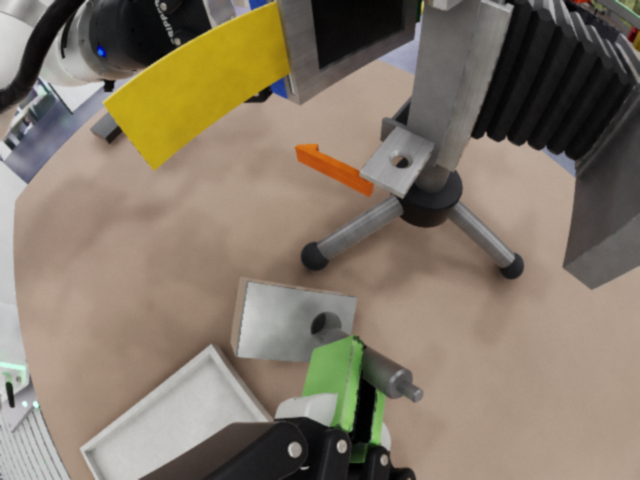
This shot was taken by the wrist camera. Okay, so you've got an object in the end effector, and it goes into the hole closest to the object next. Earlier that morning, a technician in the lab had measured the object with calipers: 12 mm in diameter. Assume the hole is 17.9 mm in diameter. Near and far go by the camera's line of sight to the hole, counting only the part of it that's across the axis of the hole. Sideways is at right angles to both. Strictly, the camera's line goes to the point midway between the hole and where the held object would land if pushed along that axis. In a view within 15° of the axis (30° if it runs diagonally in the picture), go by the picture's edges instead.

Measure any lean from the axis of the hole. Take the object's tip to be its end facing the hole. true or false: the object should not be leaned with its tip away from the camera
false
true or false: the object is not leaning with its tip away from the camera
true
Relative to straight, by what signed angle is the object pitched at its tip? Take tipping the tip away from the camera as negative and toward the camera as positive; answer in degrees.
+4°
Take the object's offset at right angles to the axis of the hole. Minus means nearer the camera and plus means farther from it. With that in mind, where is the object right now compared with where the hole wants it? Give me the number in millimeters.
-2 mm
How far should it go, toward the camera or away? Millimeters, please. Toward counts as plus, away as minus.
-2 mm
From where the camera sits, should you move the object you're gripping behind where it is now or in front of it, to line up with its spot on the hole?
Behind
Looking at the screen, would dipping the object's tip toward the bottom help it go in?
Yes
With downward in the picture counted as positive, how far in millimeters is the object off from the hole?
+3 mm
